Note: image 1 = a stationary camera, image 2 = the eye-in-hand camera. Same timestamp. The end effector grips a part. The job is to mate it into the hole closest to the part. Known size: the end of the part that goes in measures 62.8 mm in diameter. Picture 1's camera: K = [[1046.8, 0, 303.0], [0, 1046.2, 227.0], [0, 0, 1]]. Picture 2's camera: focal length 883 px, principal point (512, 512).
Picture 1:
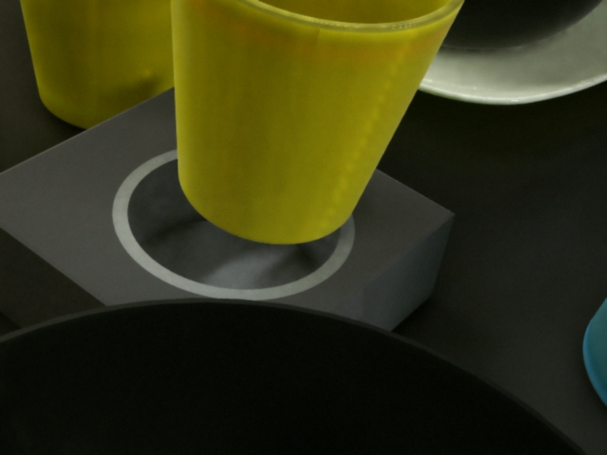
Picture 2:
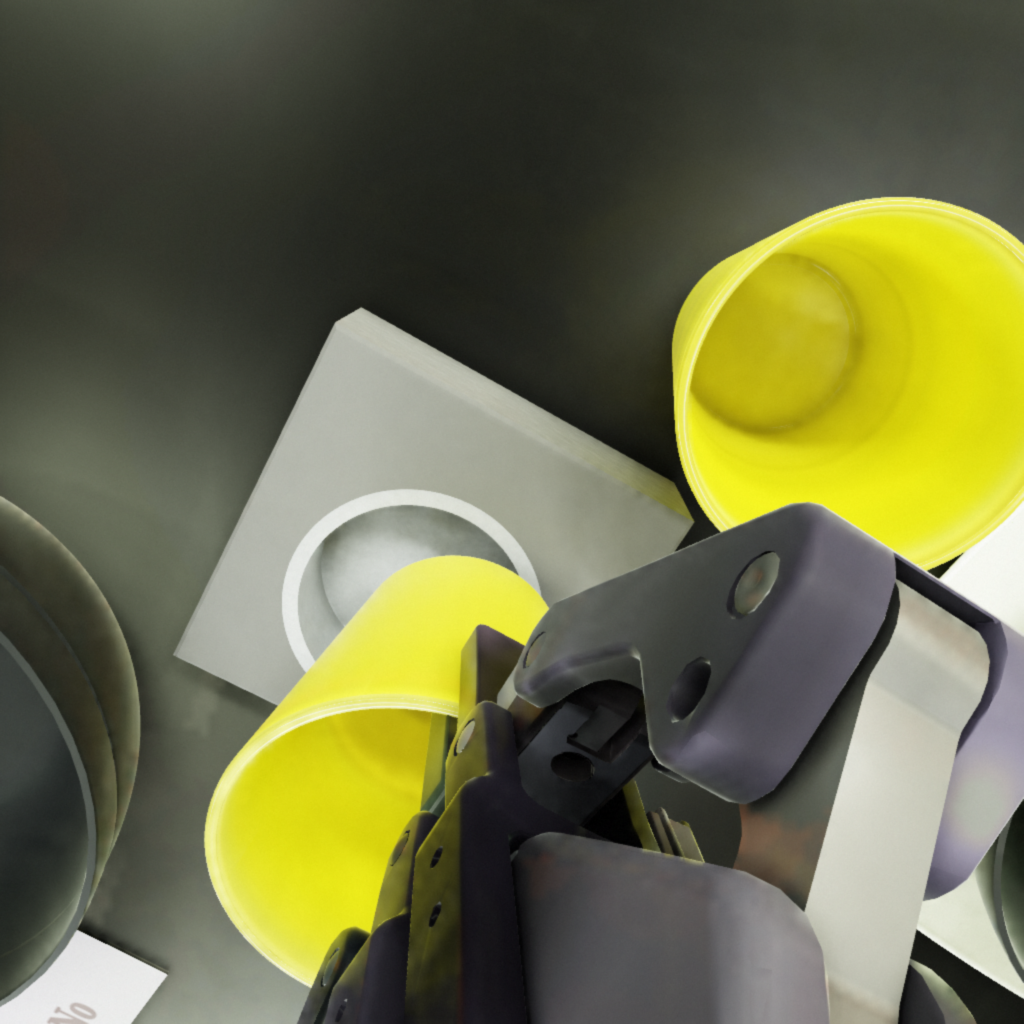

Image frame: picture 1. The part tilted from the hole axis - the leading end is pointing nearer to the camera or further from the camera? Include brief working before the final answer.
Leading end at (267, 183)
50 mm back along its center line: (298, 48)
If it were straight, that would be at (288, 41)
The difference has a component of 4.7 px nearer to the camera
At about 1.85 px/mm, that's 4.7 / 1.85 = 2.5 mm
Its back end leans asin(2.5 / 50) = 3° that way, so its leading end points further from the camera
So: further
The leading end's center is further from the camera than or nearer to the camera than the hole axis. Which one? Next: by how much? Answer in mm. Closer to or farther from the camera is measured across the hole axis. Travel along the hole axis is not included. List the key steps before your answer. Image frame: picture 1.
Picture 1: leading end at (267, 183), hole at (235, 215)
Picture 2: leading end at (459, 643), hole at (412, 614)
Let g be the gap along the axis, d the offset away from picture 1's camera, and s the offset to the right in picture 1
s ≈ 8.4 mm
In picture 1 it looks 10.8 mm out along the axis: 0.77 g + 0.64 d - 0.01 s = 10.8
In picture 2 it looks 14.7 mm across the axis (right is positive): 0.91 d + 0.4 s = 14.7
Solving: g = 3.8 mm, d = 12.5 mm
So: 12.5 mm further
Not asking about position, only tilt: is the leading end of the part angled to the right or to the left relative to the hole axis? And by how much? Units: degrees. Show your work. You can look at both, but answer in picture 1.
Leading end at (267, 183)
50 mm back along its center line: (298, 48)
If it were straight, that would be at (288, 41)
The difference has a component of 10.7 px to the right
At about 3.64 px/mm, that's 10.7 / 3.64 = 2.9 mm
Its back end leans asin(2.9 / 50) = 3° that way, so its leading end points to the left
So: 3° left
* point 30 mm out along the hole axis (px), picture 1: (245, 133)
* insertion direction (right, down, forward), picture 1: [-0.14, 0.76, 0.64]
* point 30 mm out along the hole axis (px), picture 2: (396, 667)
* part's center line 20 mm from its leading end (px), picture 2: (450, 684)
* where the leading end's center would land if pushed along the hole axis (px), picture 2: (460, 636)
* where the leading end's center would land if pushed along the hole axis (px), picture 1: (266, 193)
